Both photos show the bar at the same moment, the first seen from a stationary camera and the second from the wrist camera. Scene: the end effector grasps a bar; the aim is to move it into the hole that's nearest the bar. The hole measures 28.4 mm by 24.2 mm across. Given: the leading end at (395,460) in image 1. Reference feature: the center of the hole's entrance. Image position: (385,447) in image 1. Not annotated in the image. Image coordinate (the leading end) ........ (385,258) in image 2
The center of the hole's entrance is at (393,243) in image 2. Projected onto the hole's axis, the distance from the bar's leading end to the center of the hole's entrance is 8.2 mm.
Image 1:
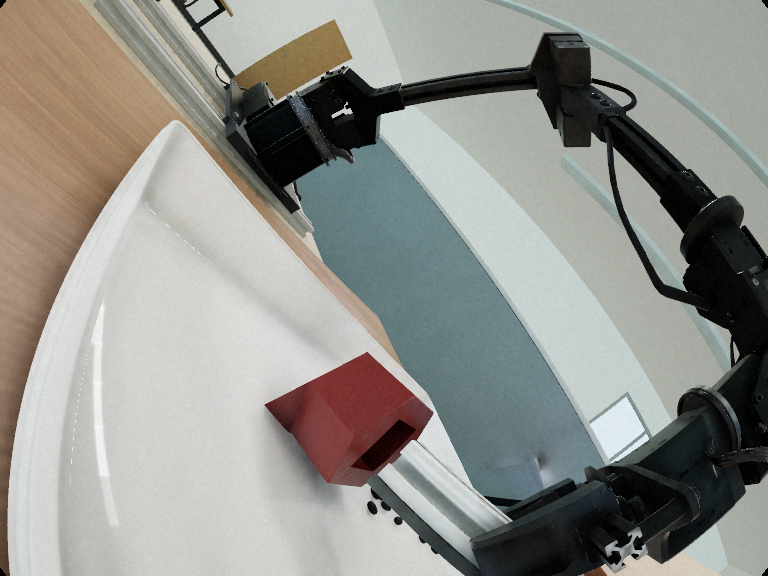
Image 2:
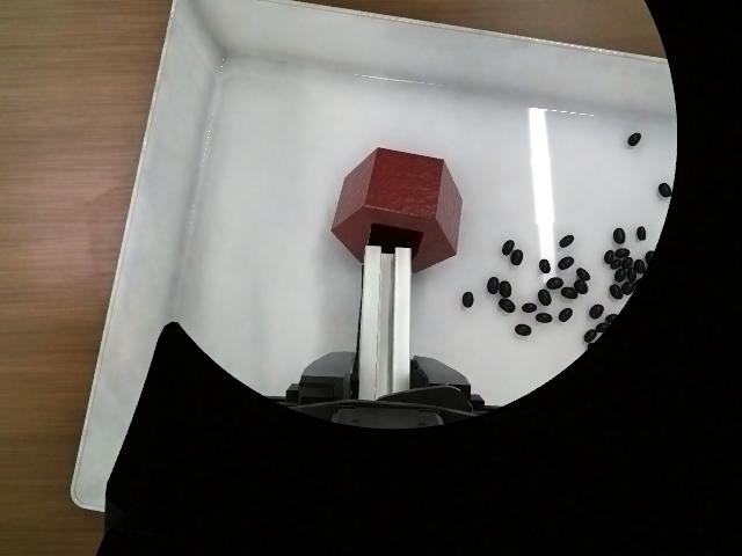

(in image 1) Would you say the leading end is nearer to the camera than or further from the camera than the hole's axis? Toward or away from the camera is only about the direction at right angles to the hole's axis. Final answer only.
nearer
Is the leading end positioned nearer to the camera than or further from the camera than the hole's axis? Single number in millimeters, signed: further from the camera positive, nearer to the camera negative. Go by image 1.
-2.2
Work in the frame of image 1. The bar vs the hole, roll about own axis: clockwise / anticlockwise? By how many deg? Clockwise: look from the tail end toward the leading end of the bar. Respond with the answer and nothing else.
anticlockwise, 1°
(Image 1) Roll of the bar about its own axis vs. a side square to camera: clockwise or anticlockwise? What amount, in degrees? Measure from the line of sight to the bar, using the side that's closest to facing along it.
anticlockwise, 12°
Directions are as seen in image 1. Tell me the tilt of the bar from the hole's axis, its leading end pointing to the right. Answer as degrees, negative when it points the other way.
-1
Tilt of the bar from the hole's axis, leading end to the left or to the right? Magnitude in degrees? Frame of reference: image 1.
left, 1°
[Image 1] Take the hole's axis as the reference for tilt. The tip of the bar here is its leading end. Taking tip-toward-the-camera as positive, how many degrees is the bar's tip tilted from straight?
8 degrees
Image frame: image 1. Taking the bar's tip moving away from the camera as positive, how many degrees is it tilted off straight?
-8°
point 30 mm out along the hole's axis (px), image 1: (433,495)
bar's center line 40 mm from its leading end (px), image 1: (465,525)
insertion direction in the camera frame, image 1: [-0.62, -0.43, 0.65]
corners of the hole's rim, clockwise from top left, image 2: (369,222), (424,232), (414,262), (365,253)
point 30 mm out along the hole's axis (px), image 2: (382,302)
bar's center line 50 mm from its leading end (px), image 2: (381,367)
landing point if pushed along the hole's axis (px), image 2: (388,243)
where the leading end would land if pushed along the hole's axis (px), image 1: (382,447)
